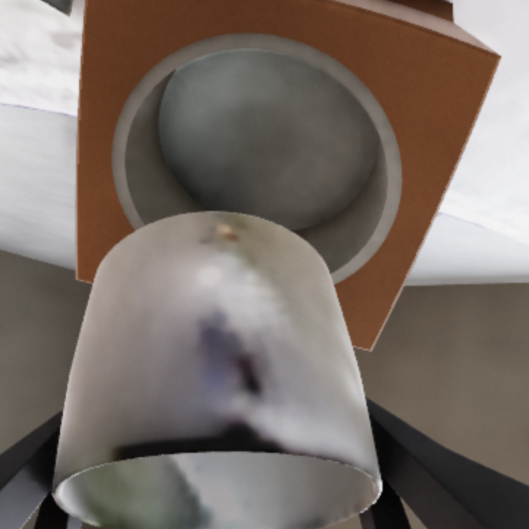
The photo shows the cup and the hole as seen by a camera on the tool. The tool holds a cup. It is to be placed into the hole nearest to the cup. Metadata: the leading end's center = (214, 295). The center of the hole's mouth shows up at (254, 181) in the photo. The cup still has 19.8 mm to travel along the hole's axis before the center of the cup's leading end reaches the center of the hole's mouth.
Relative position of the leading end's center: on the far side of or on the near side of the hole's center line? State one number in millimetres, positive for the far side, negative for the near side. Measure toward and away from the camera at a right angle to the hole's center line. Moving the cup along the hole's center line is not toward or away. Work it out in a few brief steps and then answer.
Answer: Leading end at (214, 295), hole at (254, 181)
Gap along the axis ≈ 19.8 mm
Pushed straight in, it lands at (227, 251)
Its miss has a component of 74.9 px to the far side
Scale that way ≈ 3.26 px/mm
Offset = 74.9 / 3.26 = 23.0 mm
Final answer: 23.0
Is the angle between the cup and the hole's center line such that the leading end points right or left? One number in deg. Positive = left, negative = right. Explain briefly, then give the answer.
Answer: Leading end at (214, 295)
50 mm back along its center line: (219, 496)
If it were straight, that would be at (163, 468)
The difference has a component of 63.8 px right
At about 5.33 px/mm, that's 63.8 / 5.33 = 12.0 mm
Its rear end leans asin(12.0 / 50) = 14° that way, so its leading end points left
Final answer: 14
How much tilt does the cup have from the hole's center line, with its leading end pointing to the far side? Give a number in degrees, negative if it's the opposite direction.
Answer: -10
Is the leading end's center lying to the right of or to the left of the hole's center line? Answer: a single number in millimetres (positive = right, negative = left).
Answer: -1.6
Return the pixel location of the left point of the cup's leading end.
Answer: (94, 284)
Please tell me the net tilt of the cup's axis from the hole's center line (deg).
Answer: 17°
